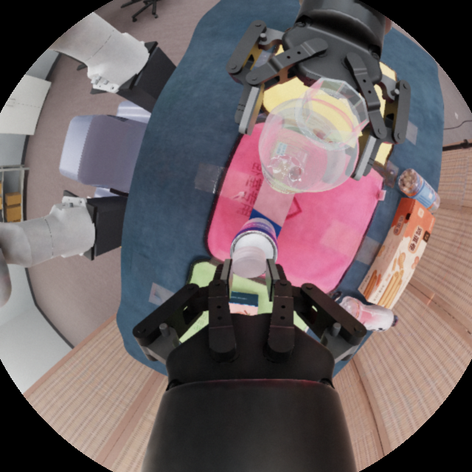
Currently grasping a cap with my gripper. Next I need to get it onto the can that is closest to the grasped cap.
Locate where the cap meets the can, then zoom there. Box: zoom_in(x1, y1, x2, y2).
zoom_in(200, 200, 300, 300)
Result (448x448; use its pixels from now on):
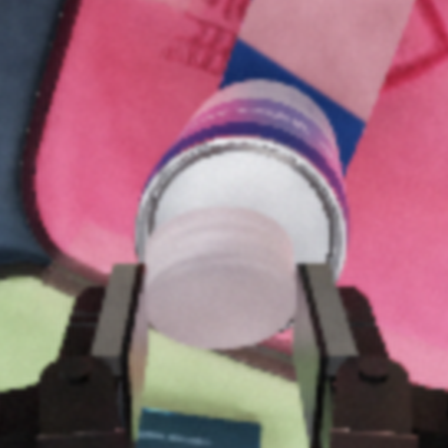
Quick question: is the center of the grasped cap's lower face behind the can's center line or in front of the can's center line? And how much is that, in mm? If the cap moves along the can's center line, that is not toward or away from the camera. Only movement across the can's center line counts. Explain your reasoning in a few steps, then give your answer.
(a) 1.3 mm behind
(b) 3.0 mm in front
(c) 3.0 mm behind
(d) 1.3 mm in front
Leading end at [218, 255], can at [240, 239]
Gap along the axis ≈ 17.9 mm
Pushed straight on, it lands at [226, 230]
Its miss has a component of 5.1 px toward the viewer
Scale that way ≈ 3.95 px/mm
Offset = 5.1 / 3.95 = 1.3 mm
So: d
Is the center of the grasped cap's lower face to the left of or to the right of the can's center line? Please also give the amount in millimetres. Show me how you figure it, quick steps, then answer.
Leading end at [218, 255], can at [240, 239]
Gap along the axis ≈ 17.9 mm
Pushed straight on, it lands at [226, 230]
Its miss has a component of 15.9 px to the left
Scale that way ≈ 4.16 px/mm
Offset = 15.9 / 4.16 = 3.8 mm
So: Left, 3.8 mm
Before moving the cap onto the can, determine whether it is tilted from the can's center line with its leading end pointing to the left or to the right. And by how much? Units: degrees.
Left, 14 deg
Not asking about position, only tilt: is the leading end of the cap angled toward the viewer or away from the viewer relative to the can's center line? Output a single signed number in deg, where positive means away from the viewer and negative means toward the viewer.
-30
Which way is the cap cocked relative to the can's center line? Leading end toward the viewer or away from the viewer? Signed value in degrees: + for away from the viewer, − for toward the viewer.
-30
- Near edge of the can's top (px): [263, 154]
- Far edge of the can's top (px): [218, 319]
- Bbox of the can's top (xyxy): [151, 152, 329, 321]
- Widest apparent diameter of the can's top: 179 px
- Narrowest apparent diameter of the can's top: 169 px
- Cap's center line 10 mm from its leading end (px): [220, 291]
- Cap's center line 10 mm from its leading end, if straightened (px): [213, 270]
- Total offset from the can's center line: 4.0 mm
